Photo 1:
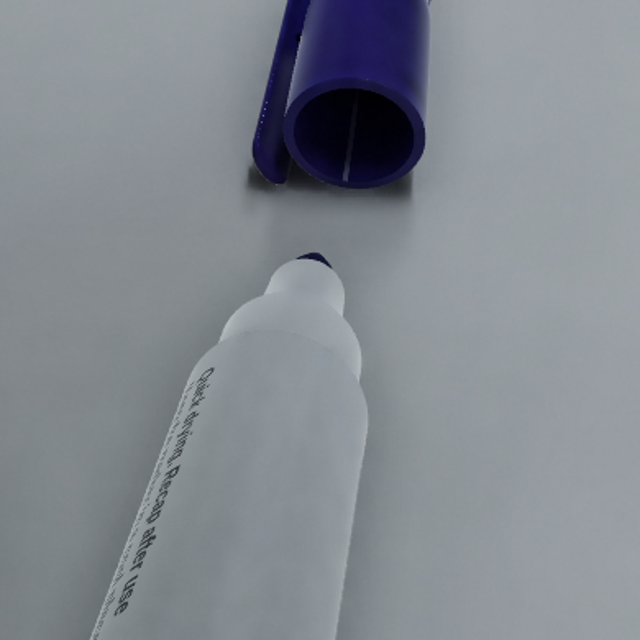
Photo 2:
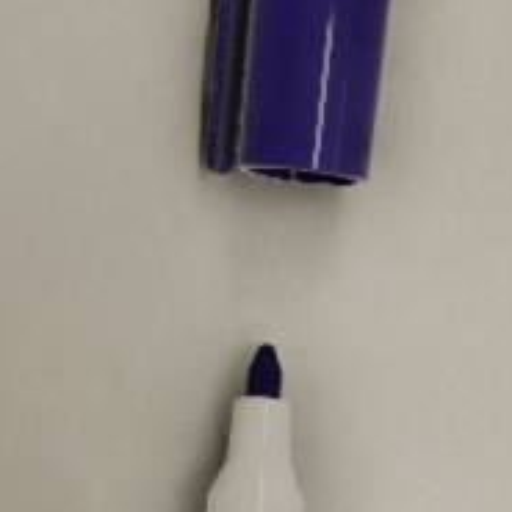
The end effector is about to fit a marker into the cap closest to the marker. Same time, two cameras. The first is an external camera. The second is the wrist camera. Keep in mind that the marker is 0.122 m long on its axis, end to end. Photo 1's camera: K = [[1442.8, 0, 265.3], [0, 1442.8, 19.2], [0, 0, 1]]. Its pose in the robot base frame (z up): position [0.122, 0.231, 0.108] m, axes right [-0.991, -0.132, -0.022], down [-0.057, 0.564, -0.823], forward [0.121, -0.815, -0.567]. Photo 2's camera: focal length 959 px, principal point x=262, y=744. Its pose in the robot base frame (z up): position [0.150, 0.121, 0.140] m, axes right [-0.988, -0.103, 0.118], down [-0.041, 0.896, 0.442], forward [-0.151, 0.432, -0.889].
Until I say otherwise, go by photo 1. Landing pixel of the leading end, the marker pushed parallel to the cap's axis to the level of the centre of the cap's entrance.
x=333, y=139
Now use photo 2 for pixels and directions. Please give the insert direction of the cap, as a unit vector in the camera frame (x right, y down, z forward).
[0.10, -0.89, -0.43]
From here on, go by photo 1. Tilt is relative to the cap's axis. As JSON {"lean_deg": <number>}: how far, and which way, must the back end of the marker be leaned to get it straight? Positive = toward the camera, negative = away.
{"lean_deg": -18}
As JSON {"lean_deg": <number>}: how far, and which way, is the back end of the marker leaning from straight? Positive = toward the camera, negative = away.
{"lean_deg": 18}
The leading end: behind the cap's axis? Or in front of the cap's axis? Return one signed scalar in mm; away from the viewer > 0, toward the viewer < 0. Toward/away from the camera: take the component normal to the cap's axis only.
+0.9
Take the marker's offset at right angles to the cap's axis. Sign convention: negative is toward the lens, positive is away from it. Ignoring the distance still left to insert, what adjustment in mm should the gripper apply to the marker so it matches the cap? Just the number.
-0.9
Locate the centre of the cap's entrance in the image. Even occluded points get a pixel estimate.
x=353, y=136
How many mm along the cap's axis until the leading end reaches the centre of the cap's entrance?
18.7 mm
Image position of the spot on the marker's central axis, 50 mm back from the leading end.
x=229, y=588
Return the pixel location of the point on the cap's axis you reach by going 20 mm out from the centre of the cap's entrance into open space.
x=337, y=265
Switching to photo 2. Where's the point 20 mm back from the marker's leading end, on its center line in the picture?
x=255, y=502
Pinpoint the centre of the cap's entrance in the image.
x=303, y=176
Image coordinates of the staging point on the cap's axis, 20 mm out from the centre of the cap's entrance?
x=284, y=355
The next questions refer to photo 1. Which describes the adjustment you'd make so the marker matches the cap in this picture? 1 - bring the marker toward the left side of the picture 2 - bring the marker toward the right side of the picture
2
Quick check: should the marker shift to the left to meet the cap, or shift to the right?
It should shift to the right.
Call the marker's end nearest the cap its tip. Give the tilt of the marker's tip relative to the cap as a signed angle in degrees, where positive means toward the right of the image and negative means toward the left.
+3°
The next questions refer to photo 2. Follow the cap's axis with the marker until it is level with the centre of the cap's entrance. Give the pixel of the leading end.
x=283, y=174
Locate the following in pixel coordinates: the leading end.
x=267, y=342
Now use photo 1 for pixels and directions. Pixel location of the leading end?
x=315, y=259
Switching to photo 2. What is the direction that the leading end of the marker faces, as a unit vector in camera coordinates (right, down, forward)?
[0.07, -0.99, -0.13]
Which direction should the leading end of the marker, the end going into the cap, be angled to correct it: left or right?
right
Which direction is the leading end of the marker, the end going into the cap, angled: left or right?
left
